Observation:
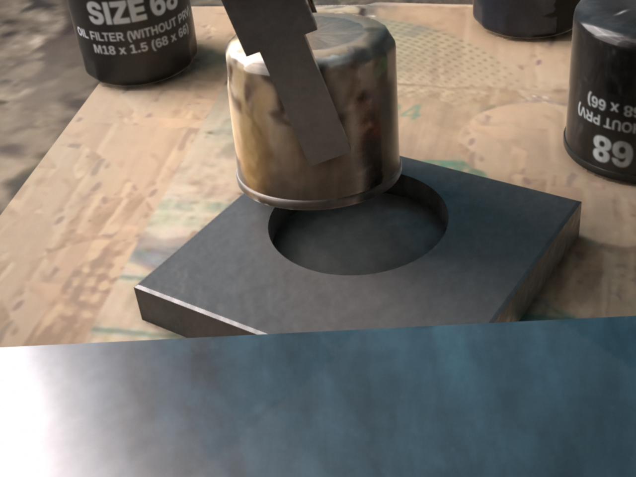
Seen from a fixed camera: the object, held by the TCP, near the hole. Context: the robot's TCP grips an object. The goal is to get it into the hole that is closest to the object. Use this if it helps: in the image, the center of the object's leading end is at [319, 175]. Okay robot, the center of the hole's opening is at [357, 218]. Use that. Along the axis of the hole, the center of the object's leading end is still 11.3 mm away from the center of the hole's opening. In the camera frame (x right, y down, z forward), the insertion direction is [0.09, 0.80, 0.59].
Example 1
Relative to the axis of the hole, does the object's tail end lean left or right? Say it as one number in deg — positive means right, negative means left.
+1
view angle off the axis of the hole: 55°
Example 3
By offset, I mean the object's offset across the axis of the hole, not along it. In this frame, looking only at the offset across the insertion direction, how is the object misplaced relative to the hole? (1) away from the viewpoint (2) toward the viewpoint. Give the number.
1
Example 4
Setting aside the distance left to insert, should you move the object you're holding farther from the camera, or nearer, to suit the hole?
Nearer
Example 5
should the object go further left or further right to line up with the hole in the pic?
further right
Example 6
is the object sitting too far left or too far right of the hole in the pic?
too far left
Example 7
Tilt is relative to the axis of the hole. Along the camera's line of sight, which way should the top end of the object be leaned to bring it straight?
Toward the camera
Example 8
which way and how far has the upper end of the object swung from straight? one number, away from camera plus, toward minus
+7°
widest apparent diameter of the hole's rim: 181 px
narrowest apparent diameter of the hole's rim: 104 px
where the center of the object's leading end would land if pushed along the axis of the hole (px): [321, 198]
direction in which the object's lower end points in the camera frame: [0.07, 0.87, 0.48]
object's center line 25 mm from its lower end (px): [315, 118]
